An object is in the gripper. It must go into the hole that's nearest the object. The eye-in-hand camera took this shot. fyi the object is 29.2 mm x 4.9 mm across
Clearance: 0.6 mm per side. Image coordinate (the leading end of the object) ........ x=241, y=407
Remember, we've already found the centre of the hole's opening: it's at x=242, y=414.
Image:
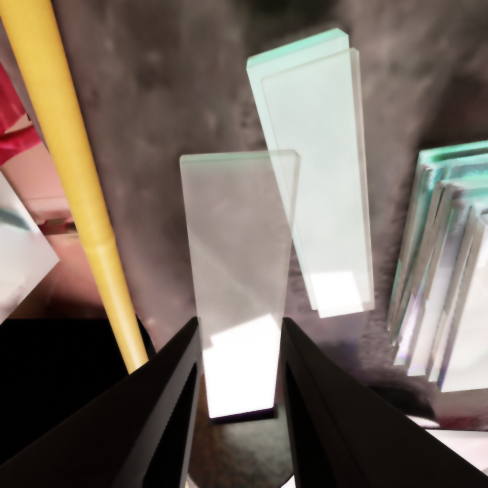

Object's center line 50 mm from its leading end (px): x=240, y=336
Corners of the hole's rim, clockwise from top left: x=212, y=411, x=273, y=404, x=274, y=418, x=211, y=425
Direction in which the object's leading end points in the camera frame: [-0.01, 0.82, 0.58]
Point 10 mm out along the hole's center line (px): x=235, y=405
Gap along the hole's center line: 7.1 mm
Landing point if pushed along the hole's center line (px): x=245, y=413
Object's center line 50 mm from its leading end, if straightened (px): x=199, y=350
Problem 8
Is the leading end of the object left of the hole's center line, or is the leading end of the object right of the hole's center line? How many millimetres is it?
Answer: Right, 1.6 mm
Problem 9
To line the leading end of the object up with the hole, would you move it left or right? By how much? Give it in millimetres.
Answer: Left, 1.6 mm
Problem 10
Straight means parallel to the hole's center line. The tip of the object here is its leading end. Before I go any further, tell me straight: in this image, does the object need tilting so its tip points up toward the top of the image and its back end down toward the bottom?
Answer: Yes
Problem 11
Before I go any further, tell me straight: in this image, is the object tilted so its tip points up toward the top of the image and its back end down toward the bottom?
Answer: No
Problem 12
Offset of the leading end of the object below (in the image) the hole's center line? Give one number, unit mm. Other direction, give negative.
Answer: -0.2
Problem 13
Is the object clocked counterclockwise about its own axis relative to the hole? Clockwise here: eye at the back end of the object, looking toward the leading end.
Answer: Yes
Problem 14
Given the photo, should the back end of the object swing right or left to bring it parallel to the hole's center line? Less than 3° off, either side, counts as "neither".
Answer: Left
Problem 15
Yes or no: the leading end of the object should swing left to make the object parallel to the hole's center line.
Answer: No
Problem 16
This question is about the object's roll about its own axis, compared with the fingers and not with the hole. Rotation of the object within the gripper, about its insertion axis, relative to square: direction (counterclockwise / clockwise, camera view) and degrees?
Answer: counterclockwise, 10°
